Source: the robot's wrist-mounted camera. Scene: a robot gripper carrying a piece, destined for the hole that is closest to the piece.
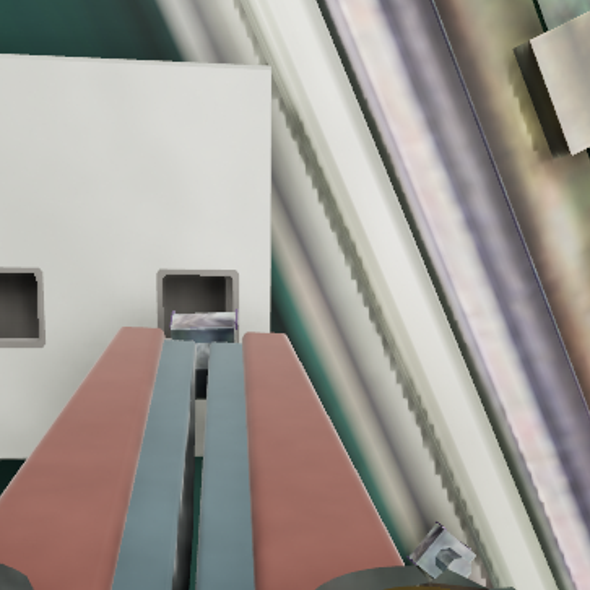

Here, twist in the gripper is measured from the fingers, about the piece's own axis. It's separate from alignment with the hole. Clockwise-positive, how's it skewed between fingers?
-5°
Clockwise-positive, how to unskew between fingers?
+5°
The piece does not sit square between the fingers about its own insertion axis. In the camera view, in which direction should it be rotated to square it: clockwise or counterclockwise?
Clockwise
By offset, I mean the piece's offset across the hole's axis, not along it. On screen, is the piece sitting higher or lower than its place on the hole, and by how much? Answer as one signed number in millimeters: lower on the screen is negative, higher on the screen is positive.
-2 mm
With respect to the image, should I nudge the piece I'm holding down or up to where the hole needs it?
up
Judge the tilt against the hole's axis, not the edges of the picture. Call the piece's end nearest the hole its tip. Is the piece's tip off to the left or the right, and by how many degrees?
The right, 9°
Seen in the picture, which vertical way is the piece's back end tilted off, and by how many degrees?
Down, 22°
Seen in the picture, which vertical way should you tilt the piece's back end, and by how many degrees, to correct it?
Up, 22°
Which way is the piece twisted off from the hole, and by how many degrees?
Counterclockwise, 4°
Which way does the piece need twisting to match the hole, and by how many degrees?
Clockwise, 4°
